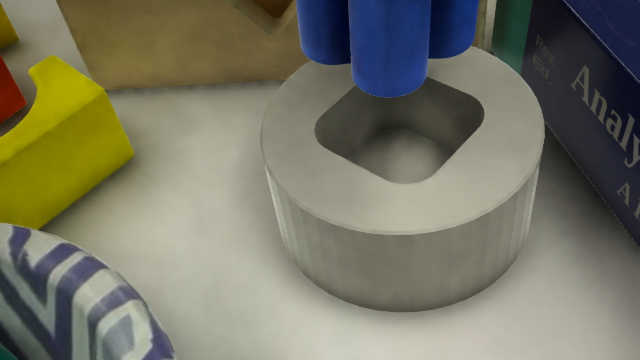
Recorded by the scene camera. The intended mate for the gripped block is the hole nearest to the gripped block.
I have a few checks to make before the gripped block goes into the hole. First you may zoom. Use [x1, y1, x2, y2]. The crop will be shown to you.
[190, 0, 550, 360]
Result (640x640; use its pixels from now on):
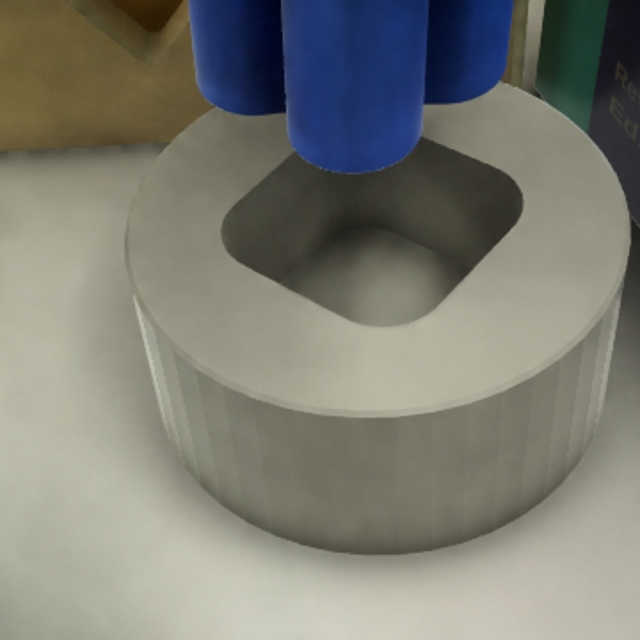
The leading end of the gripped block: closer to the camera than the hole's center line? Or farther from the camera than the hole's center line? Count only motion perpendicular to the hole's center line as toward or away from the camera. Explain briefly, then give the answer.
Bottom at (350, 70), hole at (371, 215)
Gap along the axis ≈ 19.3 mm
Pushed straight in, it lands at (355, 171)
Its miss has a component of 44.5 px farther from the camera
Scale that way ≈ 4.58 px/mm
Offset = 44.5 / 4.58 = 9.7 mm
=> Farther
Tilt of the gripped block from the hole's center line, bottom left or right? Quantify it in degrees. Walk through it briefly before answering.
Bottom at (350, 70)
10 mm back along its center line: (349, 12)
If it were straight, that would be at (347, 11)
The difference has a component of 2.5 px right
At about 7.38 px/mm, that's 2.5 / 7.38 = 0.3 mm
Its top leans asin(0.3 / 10) = 2° that way, so its bottom points left
=> Left, 2°
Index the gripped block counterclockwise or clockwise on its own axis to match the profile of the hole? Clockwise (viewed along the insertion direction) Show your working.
Across its bottom, its midline runs from (260, 20) to (448, 125)
Matched to the hole, that would run from (253, 26) to (455, 118)
So it's rolled about 5° clockwise
=> Counterclockwise
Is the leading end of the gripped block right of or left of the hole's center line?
Left
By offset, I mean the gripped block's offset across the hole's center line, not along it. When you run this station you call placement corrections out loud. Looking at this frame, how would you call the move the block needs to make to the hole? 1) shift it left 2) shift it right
2
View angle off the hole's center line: 46°
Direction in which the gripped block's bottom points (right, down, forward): [0.07, 0.65, 0.76]
